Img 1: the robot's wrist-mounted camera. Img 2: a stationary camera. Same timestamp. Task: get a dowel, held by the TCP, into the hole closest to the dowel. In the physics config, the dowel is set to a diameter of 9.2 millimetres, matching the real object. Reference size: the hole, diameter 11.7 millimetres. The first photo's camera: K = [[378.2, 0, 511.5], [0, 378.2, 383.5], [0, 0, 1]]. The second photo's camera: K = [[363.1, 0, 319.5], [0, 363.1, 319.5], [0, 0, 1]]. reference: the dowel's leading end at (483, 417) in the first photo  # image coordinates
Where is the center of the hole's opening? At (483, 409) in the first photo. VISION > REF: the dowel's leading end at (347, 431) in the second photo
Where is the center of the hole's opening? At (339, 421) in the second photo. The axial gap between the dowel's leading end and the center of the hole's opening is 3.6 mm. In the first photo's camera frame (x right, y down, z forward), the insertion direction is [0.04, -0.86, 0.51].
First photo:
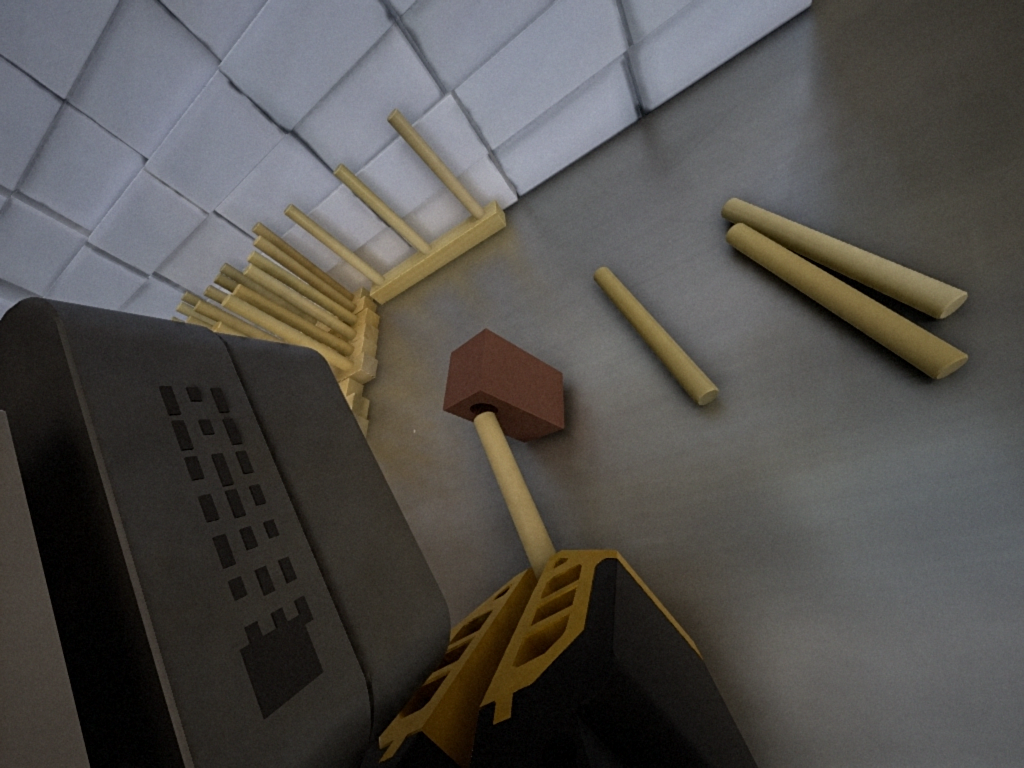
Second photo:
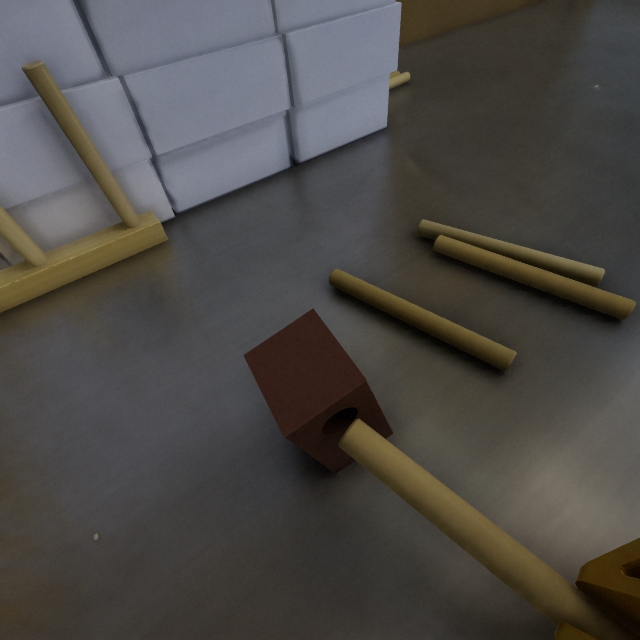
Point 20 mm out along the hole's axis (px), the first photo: (479, 456)
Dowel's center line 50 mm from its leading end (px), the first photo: (535, 538)
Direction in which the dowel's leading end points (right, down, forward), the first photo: [-0.38, -0.77, 0.52]
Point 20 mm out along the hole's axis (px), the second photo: (381, 488)
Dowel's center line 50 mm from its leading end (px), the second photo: (525, 573)
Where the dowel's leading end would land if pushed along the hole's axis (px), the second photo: (340, 420)
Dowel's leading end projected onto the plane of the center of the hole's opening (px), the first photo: (484, 409)

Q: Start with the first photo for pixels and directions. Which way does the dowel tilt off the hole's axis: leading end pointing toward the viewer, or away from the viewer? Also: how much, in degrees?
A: Away, 5.8°

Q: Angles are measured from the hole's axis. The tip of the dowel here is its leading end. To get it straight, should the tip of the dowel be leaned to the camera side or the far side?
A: Lean it 5.8° to the camera side.

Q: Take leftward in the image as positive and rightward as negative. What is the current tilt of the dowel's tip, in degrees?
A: 24.3°

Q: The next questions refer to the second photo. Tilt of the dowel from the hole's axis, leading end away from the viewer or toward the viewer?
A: Toward

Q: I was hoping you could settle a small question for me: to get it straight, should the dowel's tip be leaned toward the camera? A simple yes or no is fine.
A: No

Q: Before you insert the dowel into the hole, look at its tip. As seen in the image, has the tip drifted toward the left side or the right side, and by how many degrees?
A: The left side, 19.6 degrees

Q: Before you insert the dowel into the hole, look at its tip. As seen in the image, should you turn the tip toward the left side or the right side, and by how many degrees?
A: The right side, 19.6 degrees
